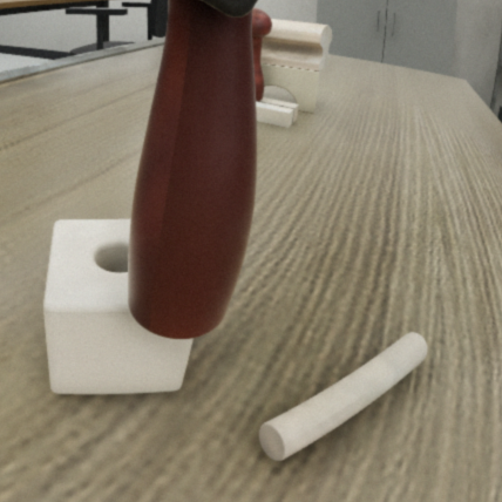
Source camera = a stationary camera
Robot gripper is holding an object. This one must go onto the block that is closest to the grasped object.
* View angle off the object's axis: 47 degrees
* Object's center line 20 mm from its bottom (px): [193, 208]

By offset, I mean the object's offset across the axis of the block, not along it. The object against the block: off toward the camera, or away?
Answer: toward the camera

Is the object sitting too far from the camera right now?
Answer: No
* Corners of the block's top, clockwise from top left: [53, 217], [177, 215], [206, 301], [41, 305]
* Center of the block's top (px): [120, 255]
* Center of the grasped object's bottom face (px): [176, 305]
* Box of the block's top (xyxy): [41, 215, 206, 305]

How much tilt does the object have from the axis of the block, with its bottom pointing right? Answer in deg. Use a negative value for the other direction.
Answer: -1
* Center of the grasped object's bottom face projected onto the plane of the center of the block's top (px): [176, 306]
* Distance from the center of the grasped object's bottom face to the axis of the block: 18 mm
